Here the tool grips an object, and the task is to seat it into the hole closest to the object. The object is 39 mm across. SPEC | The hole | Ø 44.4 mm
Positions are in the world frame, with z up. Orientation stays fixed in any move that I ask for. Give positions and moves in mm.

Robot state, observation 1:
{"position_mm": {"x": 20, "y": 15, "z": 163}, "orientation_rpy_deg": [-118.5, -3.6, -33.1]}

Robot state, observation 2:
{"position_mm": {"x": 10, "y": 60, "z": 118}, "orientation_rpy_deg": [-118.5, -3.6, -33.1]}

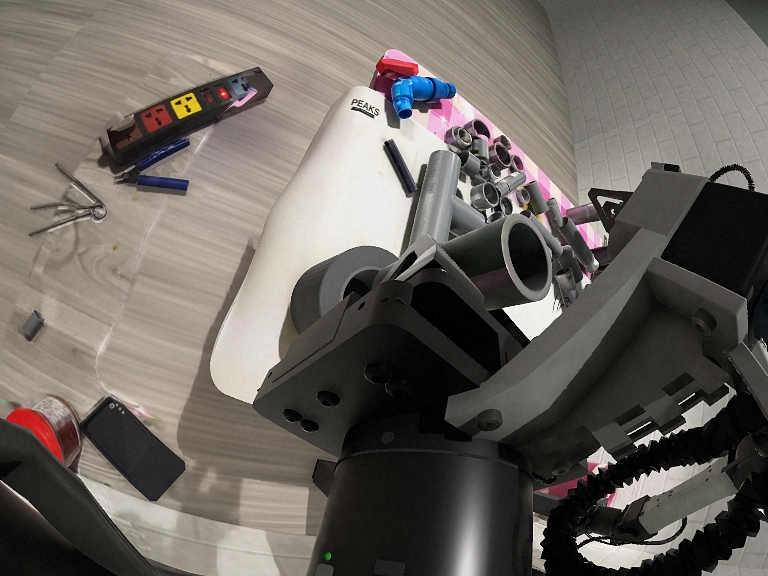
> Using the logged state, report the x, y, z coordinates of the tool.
{"x": 10, "y": 60, "z": 118}

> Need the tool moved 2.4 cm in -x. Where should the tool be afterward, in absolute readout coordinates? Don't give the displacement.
{"x": -14, "y": 60, "z": 118}

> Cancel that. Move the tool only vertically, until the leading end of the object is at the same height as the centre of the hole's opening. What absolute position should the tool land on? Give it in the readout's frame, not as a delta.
{"x": 10, "y": 60, "z": 93}

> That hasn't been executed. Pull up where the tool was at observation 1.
{"x": 20, "y": 15, "z": 163}
